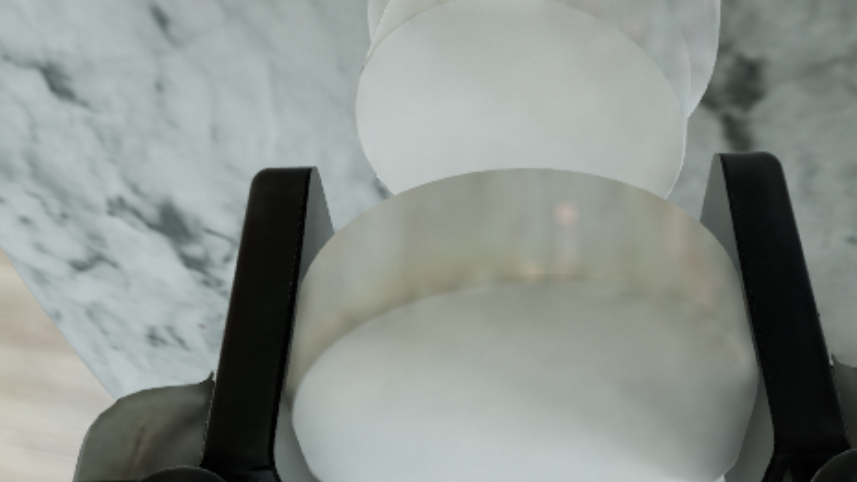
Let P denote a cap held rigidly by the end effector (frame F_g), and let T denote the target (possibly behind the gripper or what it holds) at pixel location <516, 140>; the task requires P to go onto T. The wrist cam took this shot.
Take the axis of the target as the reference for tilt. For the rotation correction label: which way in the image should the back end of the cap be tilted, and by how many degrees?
Left, 10°

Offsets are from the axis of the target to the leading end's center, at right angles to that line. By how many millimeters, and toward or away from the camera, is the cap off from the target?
0.8 mm away from the camera.

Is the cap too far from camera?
Yes

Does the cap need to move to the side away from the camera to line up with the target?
No

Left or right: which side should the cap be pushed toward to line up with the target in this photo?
left

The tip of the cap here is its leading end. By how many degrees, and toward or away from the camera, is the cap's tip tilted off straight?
2 degrees, away from the camera.

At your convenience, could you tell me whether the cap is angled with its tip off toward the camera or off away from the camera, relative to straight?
Away
